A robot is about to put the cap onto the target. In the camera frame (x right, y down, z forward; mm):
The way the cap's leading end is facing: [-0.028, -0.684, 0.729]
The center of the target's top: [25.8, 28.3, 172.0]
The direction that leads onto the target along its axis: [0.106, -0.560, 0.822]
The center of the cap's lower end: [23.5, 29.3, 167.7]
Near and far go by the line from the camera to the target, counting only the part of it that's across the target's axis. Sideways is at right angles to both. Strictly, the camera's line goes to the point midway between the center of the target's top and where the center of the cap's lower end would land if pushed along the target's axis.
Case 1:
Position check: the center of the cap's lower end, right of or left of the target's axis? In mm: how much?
1.7 mm left
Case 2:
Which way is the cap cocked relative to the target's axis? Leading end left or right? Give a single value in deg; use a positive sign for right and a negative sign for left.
-7
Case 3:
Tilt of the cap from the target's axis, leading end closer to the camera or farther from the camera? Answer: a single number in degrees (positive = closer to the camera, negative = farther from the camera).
10
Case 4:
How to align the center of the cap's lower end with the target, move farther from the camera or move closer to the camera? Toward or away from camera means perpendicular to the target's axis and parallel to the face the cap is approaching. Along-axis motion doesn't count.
farther
